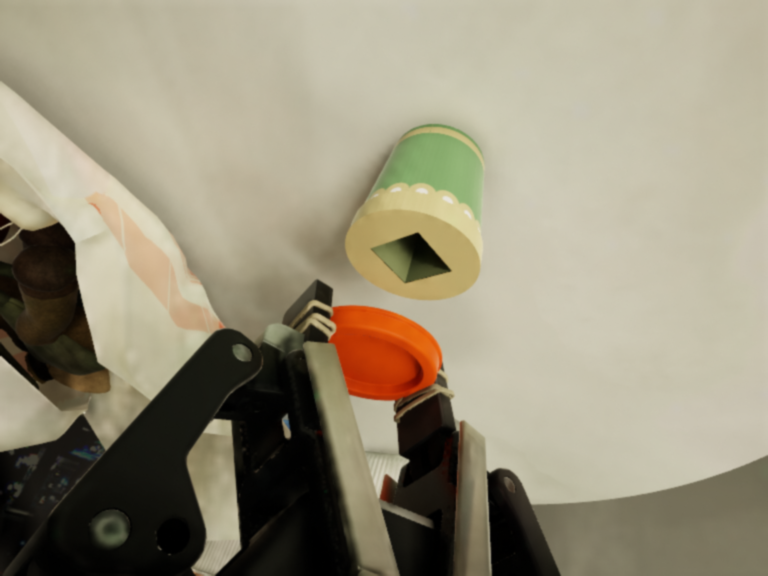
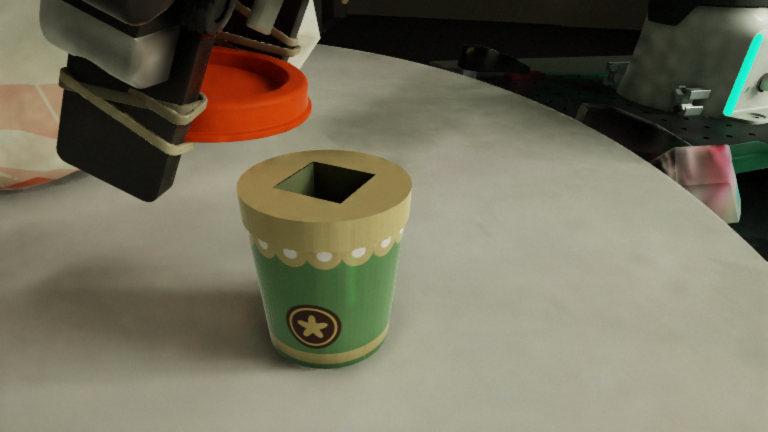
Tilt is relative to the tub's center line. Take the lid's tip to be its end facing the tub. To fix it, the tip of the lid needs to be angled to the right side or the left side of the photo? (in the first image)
It needs to be angled to the right side.
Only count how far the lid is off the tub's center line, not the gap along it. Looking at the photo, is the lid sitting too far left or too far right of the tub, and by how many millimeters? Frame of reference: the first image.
Too far left, 4.7 mm
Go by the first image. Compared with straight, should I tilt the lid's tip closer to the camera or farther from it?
Closer to the camera.
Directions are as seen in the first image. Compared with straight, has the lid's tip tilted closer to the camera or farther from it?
Farther from the camera.
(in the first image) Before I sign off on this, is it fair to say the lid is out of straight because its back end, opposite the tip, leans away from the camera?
No
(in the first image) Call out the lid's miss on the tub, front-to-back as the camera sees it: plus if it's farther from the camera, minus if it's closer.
+28.4 mm
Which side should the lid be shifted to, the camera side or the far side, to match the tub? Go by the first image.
The camera side, 28.4 mm.
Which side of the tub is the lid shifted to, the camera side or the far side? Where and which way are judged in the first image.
The far side, 28.4 mm.
